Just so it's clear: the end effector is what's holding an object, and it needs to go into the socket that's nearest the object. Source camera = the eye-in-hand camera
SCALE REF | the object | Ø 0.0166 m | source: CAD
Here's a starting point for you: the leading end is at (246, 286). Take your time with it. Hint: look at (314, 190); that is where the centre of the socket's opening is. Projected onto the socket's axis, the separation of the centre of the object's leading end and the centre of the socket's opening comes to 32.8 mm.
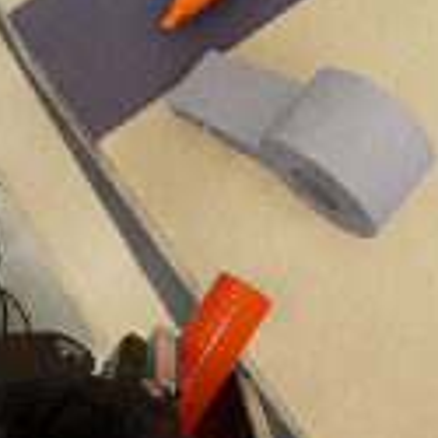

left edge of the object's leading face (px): (220, 270)
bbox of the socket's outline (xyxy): [289, 167, 340, 211]
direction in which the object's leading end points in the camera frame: [0.53, -0.84, 0.09]
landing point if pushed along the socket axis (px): (324, 196)
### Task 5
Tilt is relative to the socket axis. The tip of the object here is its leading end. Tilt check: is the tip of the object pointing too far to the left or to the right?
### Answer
left
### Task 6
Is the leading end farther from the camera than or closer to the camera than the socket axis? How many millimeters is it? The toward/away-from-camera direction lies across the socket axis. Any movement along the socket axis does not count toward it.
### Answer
Can't tell exactly from this view: probably between 12.0 mm closer and 4.0 mm farther. A closer look or another angle would help.
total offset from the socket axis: 3.5 mm
